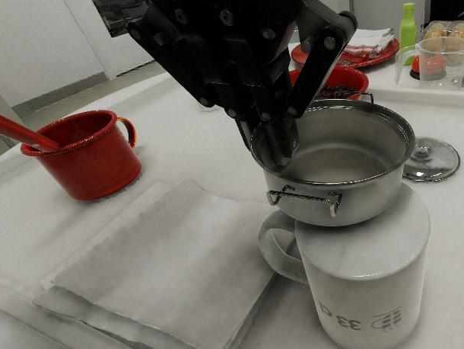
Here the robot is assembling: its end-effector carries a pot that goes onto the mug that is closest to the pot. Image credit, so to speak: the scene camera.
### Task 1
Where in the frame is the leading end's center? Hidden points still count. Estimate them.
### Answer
(334, 180)

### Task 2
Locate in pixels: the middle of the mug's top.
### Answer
(361, 215)

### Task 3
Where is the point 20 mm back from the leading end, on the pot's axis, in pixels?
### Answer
(334, 156)

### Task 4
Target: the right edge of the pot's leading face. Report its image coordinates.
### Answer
(395, 176)

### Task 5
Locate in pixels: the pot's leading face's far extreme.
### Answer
(332, 146)

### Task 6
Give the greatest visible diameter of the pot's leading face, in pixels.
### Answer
125 px

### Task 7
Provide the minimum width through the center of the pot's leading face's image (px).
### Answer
81 px

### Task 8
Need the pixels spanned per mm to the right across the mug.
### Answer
1.6

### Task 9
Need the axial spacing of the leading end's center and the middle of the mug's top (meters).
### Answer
0.0036 m

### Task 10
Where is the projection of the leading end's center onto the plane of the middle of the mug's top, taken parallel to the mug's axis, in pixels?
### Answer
(335, 184)

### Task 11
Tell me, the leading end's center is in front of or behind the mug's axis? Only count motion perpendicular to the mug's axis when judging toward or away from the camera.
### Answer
behind

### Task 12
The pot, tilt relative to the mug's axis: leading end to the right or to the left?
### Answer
left

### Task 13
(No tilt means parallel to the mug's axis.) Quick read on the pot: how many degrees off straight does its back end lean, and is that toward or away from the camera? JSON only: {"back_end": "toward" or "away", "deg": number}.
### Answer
{"back_end": "away", "deg": 2}

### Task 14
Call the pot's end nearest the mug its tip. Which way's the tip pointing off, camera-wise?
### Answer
Toward the camera.
